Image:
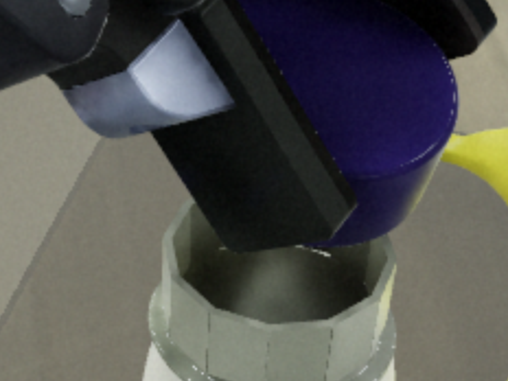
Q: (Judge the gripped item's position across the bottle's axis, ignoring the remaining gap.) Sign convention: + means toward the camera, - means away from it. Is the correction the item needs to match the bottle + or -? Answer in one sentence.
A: The correction is +.
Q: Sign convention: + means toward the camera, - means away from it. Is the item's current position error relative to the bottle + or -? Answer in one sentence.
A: The error is -.
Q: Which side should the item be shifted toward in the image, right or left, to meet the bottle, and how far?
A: Left, 1.4 mm
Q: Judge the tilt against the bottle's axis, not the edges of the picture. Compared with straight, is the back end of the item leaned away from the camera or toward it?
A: Toward the camera
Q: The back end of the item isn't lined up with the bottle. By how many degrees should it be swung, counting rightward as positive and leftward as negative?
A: -11°
